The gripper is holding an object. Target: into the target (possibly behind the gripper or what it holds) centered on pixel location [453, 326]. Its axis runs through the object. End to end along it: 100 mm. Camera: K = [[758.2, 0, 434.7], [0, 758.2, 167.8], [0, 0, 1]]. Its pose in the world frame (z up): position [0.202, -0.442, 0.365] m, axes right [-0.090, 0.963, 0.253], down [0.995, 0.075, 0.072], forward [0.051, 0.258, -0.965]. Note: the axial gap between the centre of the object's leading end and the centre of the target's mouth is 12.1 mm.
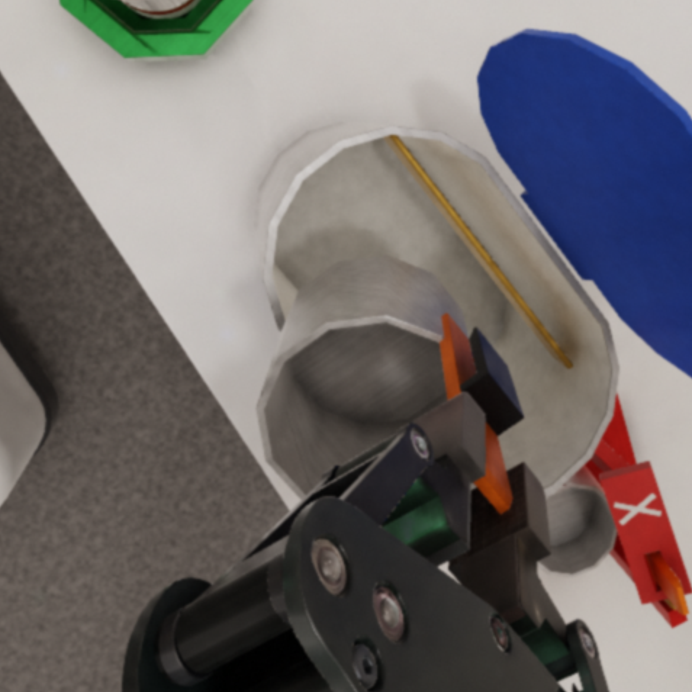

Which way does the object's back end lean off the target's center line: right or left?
Left
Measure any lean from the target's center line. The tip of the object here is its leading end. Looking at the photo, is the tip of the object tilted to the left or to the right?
To the right.
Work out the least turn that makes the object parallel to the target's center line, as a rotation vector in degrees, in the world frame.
[-10, -9, 0]
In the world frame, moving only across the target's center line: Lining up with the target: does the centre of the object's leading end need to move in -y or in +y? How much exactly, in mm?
+y, 29.5 mm
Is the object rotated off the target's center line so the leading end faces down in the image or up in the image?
Up
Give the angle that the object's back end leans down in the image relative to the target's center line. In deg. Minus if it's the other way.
+8
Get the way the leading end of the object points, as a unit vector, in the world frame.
[-0.16, 0.18, -0.97]
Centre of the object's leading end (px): [374, 343]
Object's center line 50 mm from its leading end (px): [370, 429]
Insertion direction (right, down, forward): [-0.25, -0.07, 0.96]
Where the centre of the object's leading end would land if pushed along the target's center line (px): [368, 332]
